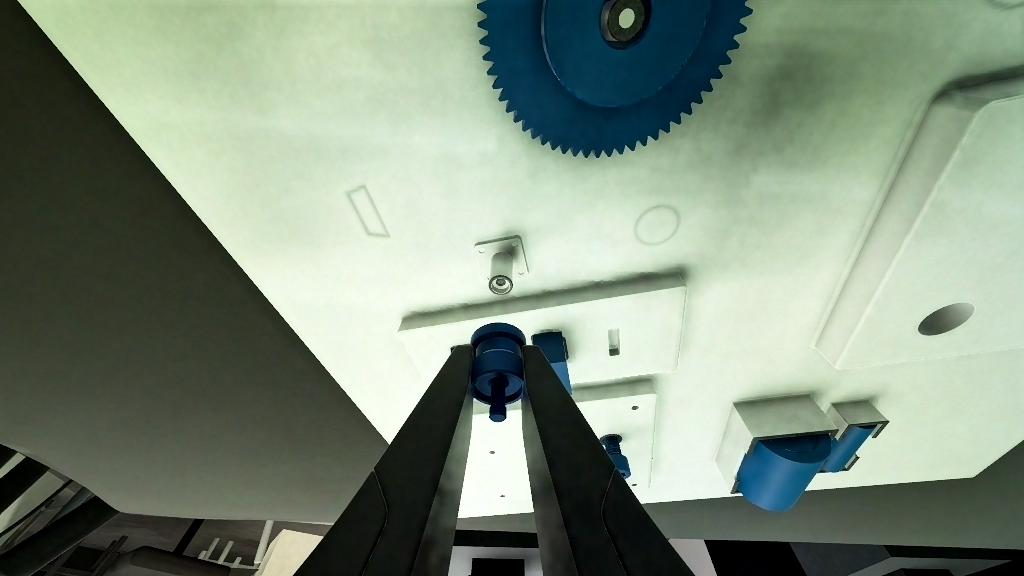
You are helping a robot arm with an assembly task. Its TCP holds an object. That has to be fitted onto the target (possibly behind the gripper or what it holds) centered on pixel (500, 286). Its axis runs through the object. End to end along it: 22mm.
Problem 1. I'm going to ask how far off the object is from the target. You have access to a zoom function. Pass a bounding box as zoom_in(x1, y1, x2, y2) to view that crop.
zoom_in(370, 190, 650, 470)
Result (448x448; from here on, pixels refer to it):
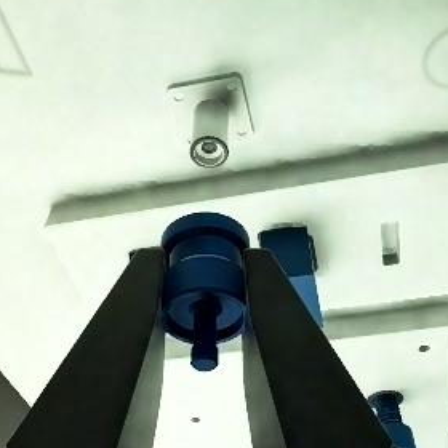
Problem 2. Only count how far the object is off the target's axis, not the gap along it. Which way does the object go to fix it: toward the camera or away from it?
Away from the camera, 3 mm.
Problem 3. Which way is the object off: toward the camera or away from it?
Toward the camera, 3 mm.
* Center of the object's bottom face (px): [205, 241]
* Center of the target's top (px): [209, 153]
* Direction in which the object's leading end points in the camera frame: [-0.02, -0.61, 0.79]
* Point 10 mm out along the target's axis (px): [207, 183]
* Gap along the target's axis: 29 mm
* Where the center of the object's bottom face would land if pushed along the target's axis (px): [210, 140]
